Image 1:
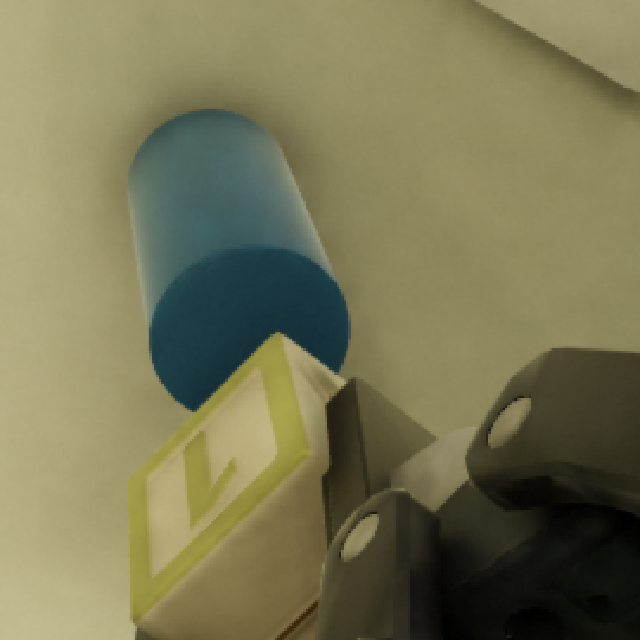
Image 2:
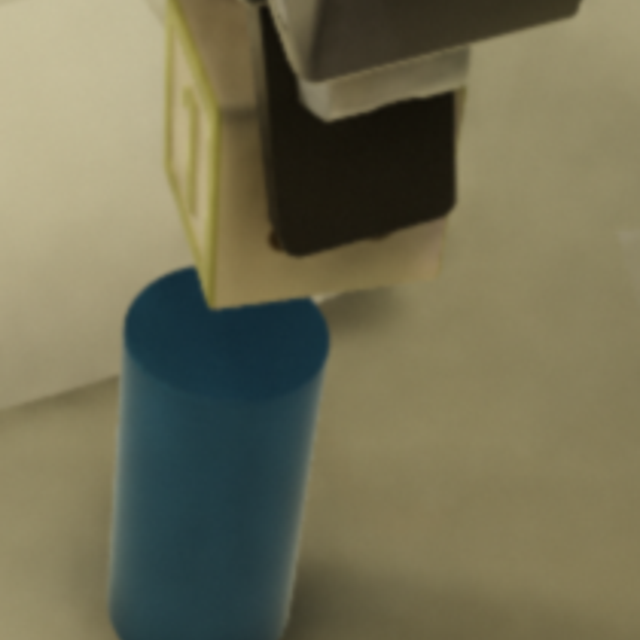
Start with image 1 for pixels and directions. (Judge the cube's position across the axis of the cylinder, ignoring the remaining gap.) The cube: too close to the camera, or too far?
Too far
